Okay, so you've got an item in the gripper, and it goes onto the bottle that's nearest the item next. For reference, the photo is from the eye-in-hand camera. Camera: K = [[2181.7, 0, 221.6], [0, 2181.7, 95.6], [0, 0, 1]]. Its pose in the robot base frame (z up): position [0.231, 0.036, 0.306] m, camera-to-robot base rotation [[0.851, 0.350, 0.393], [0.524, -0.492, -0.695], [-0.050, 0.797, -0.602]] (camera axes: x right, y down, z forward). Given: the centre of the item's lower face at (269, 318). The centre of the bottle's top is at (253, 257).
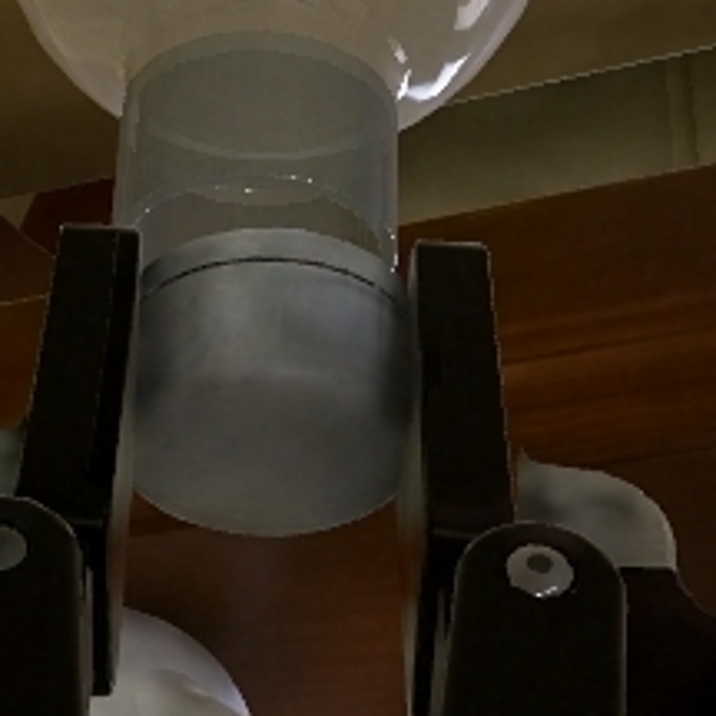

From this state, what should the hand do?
Tilt the item's tail end 6 degrees away from the camera, pivoting on its leading end. Move the item 1.7 mm left and 2.6 mm towards the camera. Then guide it straight on.
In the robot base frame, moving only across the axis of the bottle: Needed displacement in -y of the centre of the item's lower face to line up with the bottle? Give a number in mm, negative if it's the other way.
-1.4
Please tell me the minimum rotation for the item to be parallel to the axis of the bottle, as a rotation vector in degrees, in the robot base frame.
[6, 2, 0]
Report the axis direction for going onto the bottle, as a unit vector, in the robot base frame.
[0.00, 0.00, -1.00]
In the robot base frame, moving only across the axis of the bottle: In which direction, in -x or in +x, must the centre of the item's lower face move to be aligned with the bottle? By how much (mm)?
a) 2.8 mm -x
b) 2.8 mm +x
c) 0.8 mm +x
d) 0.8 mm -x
a
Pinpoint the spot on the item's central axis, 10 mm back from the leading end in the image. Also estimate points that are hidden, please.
(267, 410)
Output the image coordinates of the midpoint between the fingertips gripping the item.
(271, 311)
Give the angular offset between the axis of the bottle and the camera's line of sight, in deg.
57
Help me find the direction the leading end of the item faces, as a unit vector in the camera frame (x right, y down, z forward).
[0.03, -0.73, 0.69]
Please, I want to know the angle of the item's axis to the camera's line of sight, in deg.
52
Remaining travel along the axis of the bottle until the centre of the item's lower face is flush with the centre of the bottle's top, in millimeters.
4.7 mm
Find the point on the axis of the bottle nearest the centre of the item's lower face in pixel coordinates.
(250, 302)
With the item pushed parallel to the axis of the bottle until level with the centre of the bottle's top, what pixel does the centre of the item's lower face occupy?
(271, 274)
